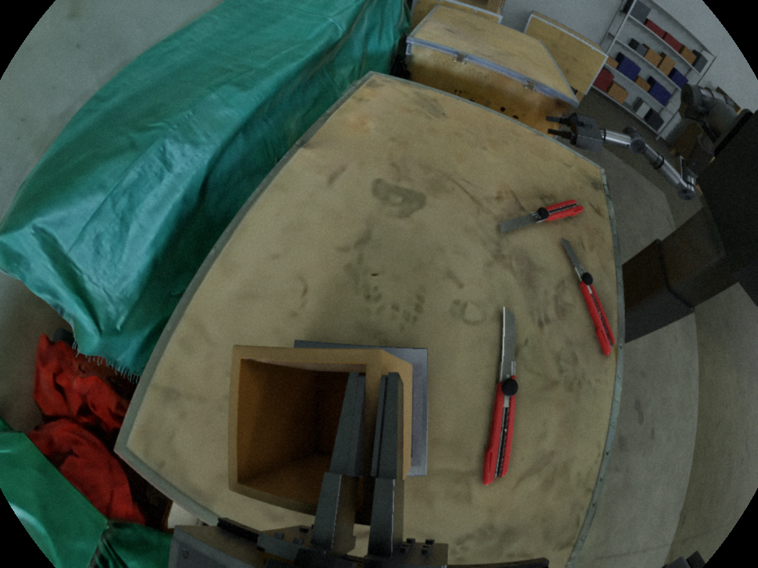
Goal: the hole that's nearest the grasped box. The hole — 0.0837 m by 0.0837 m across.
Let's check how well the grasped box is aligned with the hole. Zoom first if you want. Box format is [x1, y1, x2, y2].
[240, 280, 480, 520]
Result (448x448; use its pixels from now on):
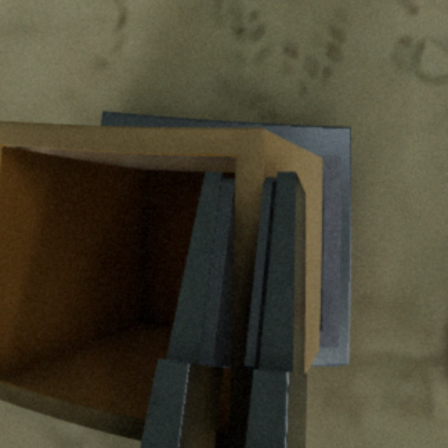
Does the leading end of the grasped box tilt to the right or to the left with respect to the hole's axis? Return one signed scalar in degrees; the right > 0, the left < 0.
19.8
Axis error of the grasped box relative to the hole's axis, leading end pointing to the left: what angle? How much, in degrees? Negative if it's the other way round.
-19.8
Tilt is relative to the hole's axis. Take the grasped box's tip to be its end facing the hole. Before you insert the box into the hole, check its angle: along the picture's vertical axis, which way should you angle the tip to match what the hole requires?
Down
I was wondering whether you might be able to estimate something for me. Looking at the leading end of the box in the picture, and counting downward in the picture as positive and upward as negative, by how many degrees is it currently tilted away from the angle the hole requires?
-5.1°
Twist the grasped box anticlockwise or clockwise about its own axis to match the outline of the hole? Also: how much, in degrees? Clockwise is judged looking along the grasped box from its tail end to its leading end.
clockwise, 0.3°
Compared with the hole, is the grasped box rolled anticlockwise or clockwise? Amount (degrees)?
anticlockwise, 0.3°
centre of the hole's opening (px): (241, 249)
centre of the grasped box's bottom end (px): (223, 252)
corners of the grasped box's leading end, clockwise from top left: (139, 154), (322, 157), (319, 352), (133, 332)
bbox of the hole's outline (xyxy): [152, 163, 324, 330]
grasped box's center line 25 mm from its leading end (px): (202, 258)
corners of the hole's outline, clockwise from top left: (162, 163), (324, 172), (321, 330), (152, 325)
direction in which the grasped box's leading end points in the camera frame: [0.24, 0.33, 0.91]
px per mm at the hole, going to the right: 2.0
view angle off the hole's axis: 4.1°
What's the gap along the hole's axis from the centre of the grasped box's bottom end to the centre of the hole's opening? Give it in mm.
Hard to tell when looking along the axis: about 27 to 57 mm. A look from the side would help.
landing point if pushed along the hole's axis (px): (219, 251)
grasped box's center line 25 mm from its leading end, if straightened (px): (226, 253)
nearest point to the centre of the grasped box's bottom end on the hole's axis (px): (250, 250)
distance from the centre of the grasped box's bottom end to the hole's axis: 10.9 mm
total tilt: 20.5°
